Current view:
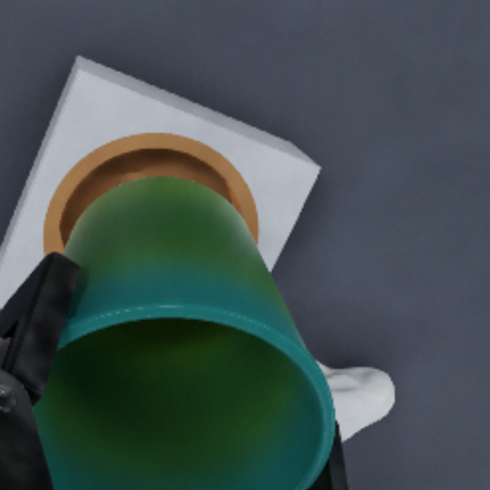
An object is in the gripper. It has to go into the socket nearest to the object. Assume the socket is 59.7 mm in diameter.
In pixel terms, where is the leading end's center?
(160, 258)
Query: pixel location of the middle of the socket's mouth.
(152, 239)
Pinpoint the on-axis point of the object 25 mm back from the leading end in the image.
(161, 306)
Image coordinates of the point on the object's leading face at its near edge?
(135, 177)
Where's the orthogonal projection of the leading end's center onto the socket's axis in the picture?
(162, 274)
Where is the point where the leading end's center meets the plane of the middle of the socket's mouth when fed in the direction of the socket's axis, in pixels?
(150, 225)
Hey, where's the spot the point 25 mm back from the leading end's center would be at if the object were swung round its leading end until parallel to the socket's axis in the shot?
(171, 296)
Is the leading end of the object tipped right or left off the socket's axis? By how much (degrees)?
7° right
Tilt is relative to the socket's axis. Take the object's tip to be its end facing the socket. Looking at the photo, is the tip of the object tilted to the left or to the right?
To the right.
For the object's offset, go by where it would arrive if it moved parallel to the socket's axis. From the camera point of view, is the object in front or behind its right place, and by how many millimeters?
In front, 4.8 mm
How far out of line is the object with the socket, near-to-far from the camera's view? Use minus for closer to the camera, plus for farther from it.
-4.8 mm
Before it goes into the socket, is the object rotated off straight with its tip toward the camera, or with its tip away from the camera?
It's rotated with its tip toward the camera.
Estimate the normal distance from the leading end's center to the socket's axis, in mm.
4.8
